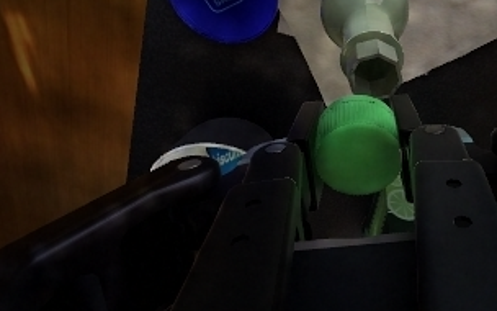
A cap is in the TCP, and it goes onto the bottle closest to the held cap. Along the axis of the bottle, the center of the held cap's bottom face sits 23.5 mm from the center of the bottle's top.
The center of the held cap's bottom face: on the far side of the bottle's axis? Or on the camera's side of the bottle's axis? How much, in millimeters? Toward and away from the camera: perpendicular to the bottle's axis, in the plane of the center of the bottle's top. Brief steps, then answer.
Leading end at [357, 130], bottle at [375, 78]
Gap along the axis ≈ 23.5 mm
Pushed straight on, it lands at [356, 90]
Its miss has a component of 10.1 px away from the camera
Scale that way ≈ 2.24 px/mm
Offset = 10.1 / 2.24 = 4.5 mm
=> 4.5 mm to the far side
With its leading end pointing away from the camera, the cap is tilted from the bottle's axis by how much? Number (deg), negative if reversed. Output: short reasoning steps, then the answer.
Leading end at [357, 130]
10 mm back along its center line: [358, 149]
If it were straight, that would be at [358, 152]
The difference has a component of 3.2 px towards the camera
At about 2.52 px/mm, that's 3.2 / 2.52 = 1.3 mm
Its tail end leans asin(1.3 / 10) = 7° that way, so its leading end points away from the camera
=> 7
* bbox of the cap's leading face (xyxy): [317, 94, 398, 163]
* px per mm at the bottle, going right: 2.7
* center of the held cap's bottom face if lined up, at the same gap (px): [380, 118]
